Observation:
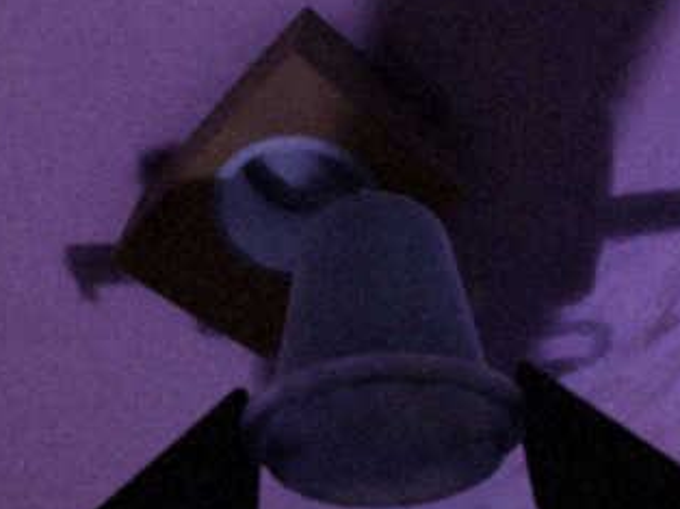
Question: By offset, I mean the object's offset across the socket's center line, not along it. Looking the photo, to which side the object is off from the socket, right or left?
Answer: Right

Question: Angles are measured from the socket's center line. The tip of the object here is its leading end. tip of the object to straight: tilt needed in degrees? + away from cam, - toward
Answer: +7°

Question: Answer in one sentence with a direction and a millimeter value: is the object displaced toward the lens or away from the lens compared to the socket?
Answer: It is displaced 8.4 mm toward the lens.

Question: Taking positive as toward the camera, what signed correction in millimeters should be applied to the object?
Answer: -8.4 mm

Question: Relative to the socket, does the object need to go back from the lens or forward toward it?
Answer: Back from the lens, 8.4 mm.

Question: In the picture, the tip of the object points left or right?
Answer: left

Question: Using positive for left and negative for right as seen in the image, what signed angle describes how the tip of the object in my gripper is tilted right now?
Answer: 2°
